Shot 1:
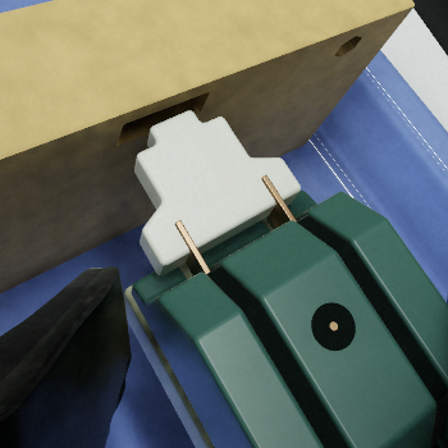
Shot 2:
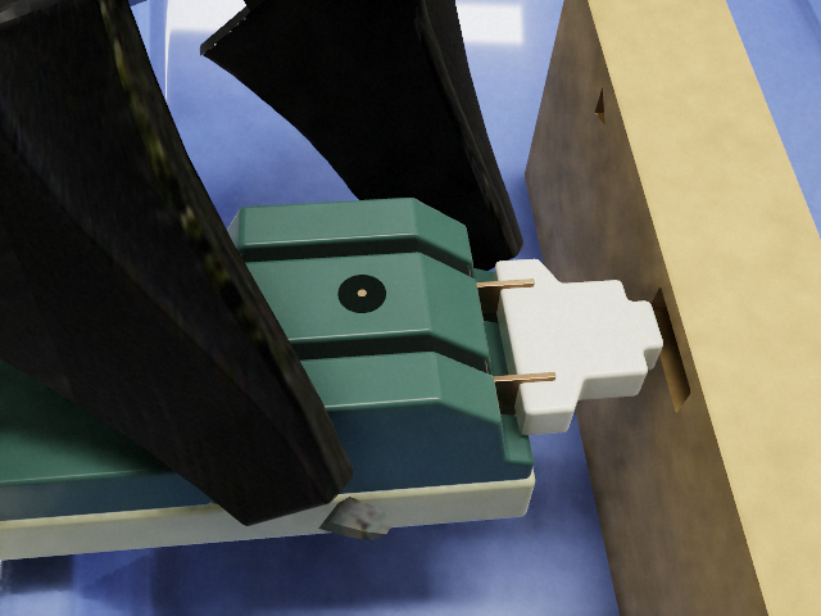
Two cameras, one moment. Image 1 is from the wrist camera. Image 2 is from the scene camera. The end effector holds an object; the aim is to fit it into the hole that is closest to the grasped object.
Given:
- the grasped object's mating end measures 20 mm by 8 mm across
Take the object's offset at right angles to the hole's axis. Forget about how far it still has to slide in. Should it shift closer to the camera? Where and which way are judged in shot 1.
No
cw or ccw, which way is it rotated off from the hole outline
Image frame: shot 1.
ccw
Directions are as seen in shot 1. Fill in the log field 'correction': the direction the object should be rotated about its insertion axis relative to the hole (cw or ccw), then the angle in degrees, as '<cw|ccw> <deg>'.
cw 7.1
